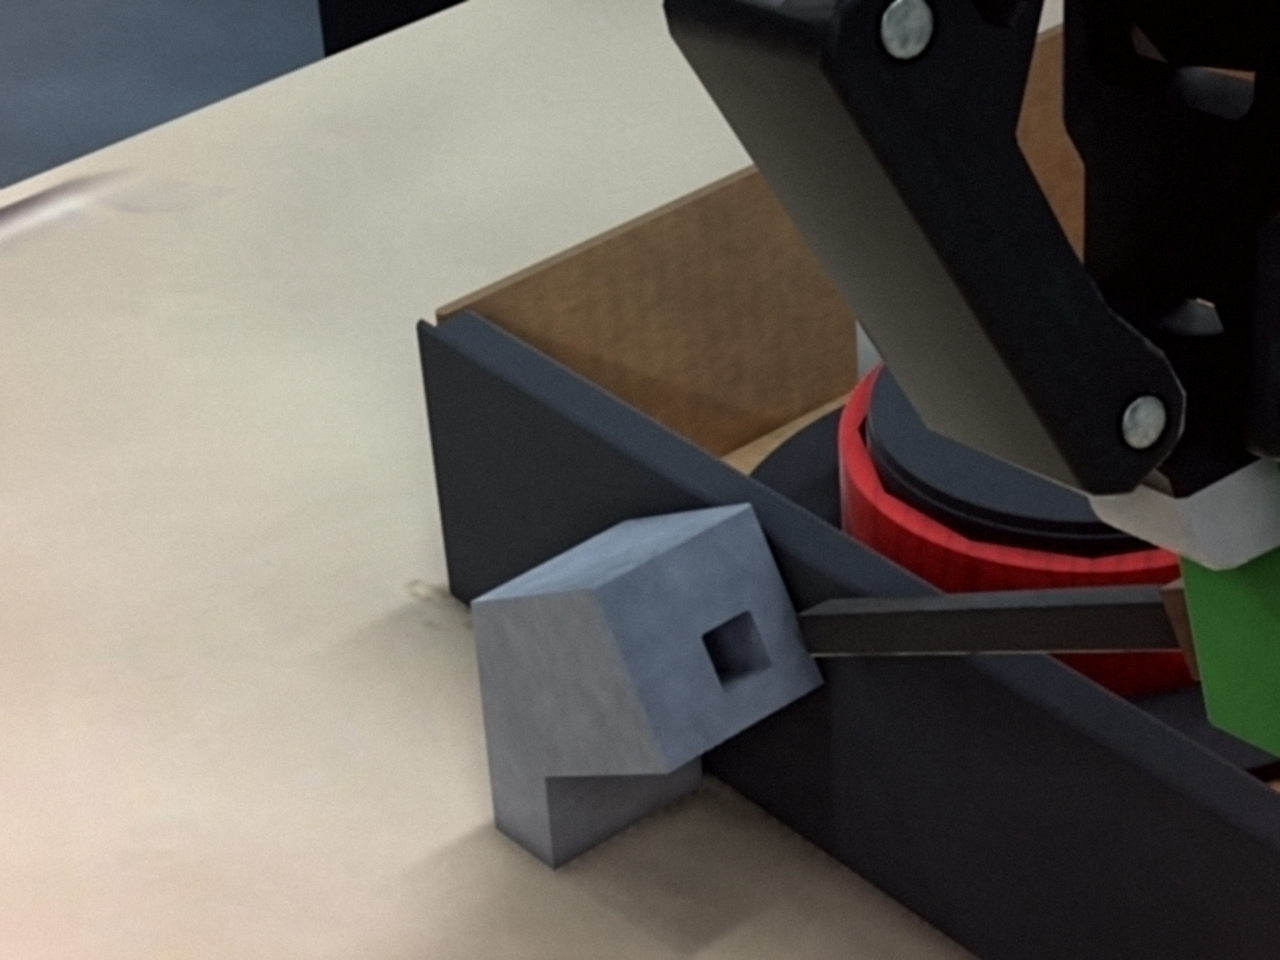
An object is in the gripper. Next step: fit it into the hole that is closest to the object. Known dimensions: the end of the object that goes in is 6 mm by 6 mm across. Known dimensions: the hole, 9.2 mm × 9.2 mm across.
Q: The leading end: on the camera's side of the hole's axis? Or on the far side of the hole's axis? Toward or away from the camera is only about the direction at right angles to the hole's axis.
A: Far side
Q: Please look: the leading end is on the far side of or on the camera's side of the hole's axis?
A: Far side
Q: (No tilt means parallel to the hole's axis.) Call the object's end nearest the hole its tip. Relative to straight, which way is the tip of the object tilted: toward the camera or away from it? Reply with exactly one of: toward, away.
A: away
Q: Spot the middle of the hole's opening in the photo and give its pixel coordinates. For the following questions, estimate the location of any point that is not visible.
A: (737, 651)
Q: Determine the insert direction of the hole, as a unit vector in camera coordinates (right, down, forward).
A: [-0.52, 0.08, 0.85]
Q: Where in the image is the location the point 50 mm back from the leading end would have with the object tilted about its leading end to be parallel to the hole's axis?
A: (1022, 608)
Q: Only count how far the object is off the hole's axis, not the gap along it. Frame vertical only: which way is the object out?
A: Toward the top
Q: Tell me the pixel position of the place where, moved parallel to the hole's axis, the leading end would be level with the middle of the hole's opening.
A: (741, 633)
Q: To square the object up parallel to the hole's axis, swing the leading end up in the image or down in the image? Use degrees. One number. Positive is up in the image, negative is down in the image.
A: -1
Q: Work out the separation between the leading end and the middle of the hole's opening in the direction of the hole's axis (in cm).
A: 1.5 cm
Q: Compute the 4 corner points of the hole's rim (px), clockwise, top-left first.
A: (700, 635), (749, 608), (773, 667), (724, 694)
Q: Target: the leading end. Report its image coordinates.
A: (801, 628)
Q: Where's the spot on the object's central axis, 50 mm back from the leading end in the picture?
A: (973, 622)
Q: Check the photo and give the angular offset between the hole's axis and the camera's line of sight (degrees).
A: 33 degrees
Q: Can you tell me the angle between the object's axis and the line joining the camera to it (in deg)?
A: 25 degrees
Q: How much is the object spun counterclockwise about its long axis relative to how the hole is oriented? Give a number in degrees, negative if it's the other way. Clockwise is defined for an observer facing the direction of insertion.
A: -2
